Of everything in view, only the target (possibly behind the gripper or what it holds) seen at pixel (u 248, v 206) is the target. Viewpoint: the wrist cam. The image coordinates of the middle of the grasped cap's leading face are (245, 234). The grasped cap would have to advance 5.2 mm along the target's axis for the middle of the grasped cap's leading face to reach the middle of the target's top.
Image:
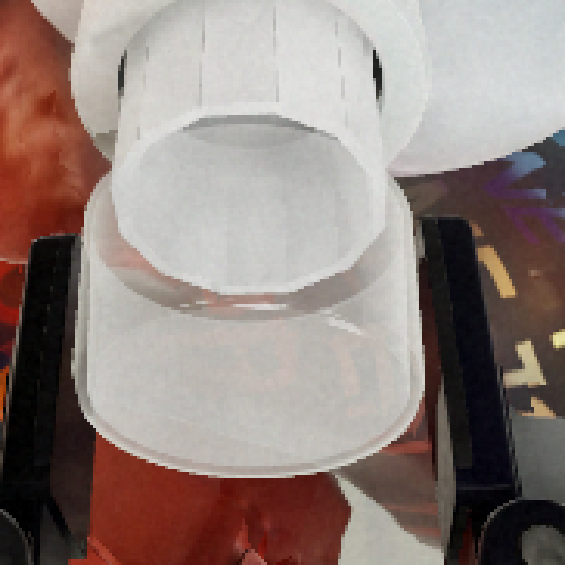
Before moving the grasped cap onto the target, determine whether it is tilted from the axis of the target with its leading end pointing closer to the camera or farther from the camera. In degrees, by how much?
Closer, 6°
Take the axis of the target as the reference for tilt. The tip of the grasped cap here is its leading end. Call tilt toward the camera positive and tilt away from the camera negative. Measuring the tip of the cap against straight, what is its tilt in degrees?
+6°
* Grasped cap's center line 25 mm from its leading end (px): (248, 395)
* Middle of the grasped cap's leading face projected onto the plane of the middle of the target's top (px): (245, 207)
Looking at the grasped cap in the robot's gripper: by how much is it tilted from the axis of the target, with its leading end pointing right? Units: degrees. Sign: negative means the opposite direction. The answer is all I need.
-1
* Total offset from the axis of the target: 0.5 mm
